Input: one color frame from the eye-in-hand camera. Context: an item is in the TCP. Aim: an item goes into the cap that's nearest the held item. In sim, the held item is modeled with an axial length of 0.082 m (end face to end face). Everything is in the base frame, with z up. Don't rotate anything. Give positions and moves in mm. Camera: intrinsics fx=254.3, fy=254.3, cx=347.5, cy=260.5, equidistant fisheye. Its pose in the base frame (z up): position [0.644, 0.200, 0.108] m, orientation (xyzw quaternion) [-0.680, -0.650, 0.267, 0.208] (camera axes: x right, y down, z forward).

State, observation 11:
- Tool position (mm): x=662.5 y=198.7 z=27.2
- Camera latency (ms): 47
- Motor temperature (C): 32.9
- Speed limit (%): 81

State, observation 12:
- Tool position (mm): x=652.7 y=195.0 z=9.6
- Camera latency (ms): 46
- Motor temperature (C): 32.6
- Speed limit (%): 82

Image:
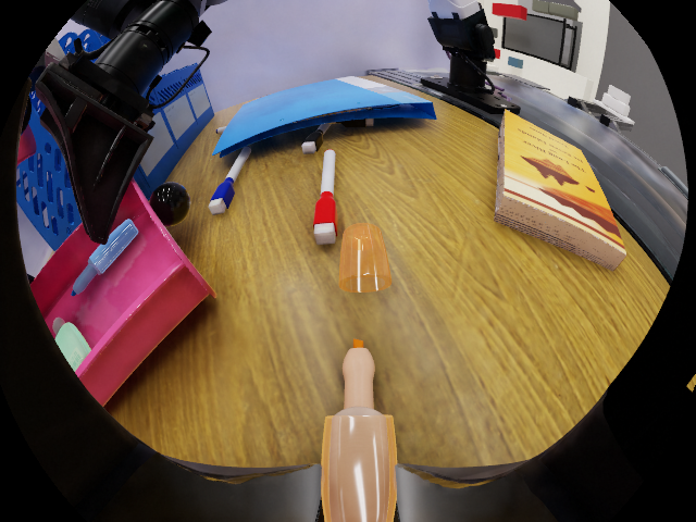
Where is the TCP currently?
x=652.7 y=195.0 z=9.6

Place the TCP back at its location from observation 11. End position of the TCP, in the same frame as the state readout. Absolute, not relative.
x=662.5 y=198.7 z=27.2
